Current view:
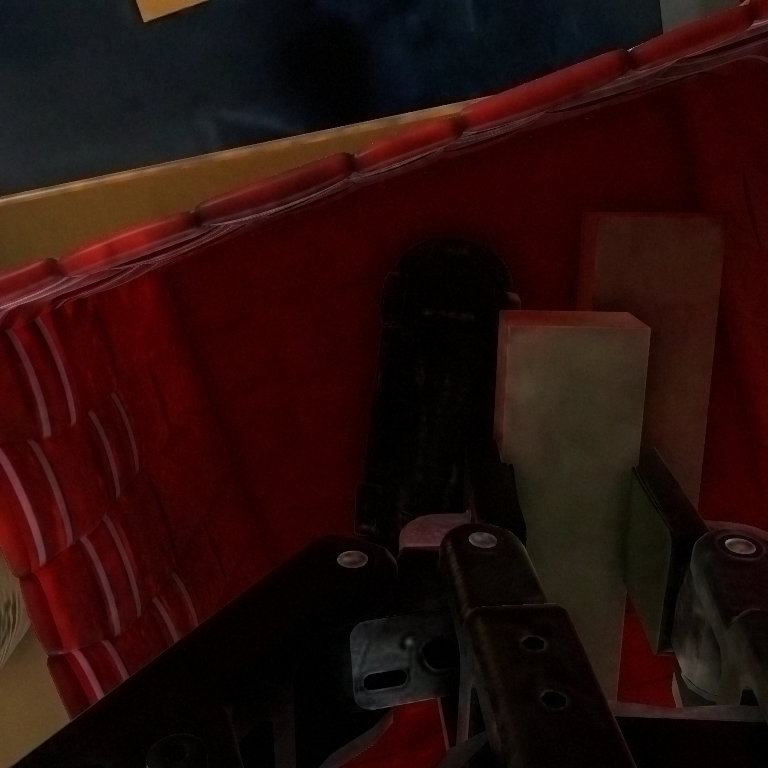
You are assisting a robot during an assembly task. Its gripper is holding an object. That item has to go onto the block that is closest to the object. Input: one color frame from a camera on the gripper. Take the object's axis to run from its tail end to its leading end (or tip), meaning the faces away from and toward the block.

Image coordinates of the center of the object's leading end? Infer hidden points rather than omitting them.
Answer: (551, 501)

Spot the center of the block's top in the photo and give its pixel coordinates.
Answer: (647, 403)

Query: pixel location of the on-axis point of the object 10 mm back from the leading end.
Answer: (559, 521)

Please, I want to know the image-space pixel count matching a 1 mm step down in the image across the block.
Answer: 4.8

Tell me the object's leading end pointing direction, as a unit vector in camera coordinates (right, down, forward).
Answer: [0.02, -0.25, 0.97]

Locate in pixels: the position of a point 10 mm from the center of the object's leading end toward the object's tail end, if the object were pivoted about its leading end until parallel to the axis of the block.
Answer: (560, 521)

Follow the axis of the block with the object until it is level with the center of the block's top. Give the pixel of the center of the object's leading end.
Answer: (542, 481)

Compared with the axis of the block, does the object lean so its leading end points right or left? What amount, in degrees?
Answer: 1° right

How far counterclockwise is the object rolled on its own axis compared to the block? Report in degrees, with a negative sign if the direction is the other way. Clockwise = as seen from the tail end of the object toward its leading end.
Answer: 0

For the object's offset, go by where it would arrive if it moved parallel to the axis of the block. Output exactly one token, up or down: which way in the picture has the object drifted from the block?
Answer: down
